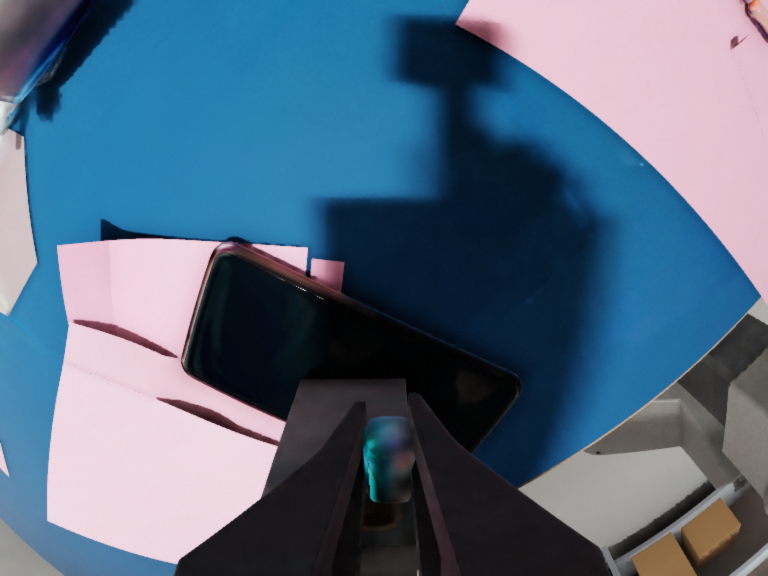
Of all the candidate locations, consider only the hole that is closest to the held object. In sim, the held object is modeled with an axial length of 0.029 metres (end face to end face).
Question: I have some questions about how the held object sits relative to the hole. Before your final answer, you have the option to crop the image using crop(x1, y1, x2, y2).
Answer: crop(260, 370, 460, 570)
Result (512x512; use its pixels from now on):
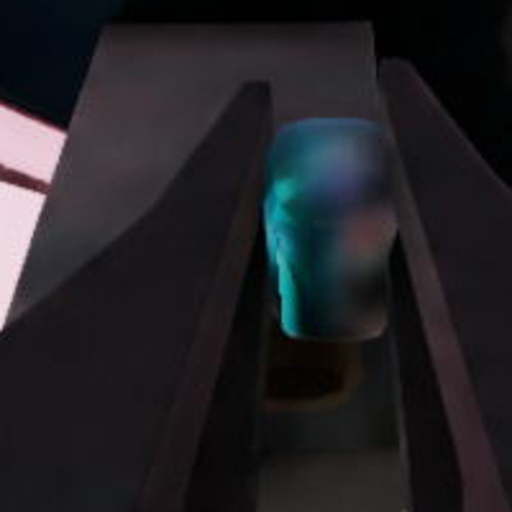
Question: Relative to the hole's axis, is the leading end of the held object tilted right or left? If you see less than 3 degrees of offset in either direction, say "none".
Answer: none
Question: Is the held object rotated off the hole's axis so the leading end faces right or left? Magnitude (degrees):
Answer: 0 degrees
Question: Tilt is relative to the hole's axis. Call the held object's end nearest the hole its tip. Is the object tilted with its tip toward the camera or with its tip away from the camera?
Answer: It's tilted 4° with its tip away from the camera.
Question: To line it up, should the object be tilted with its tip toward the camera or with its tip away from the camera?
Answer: Tilt it 4° with its tip toward the camera.
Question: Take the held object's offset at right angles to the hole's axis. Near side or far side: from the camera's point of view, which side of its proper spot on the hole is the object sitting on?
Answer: Far side
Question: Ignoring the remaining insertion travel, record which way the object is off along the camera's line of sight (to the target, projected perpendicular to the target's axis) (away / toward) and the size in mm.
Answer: Away, 5 mm
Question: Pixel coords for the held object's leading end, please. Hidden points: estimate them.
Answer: [333, 304]
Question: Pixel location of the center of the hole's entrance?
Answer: [285, 346]
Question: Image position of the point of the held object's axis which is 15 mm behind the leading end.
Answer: [333, 232]
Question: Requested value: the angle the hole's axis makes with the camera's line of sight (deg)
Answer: 37 degrees
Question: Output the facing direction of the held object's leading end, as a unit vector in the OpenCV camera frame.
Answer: [0.02, 0.92, 0.40]
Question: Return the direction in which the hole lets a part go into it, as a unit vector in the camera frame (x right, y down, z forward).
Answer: [0.03, 0.94, 0.33]
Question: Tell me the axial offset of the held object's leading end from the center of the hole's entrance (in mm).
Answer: 2 mm
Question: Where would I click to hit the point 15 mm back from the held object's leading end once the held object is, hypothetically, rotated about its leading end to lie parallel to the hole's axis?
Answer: [331, 224]
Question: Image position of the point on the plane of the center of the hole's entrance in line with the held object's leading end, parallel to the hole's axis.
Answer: [334, 315]
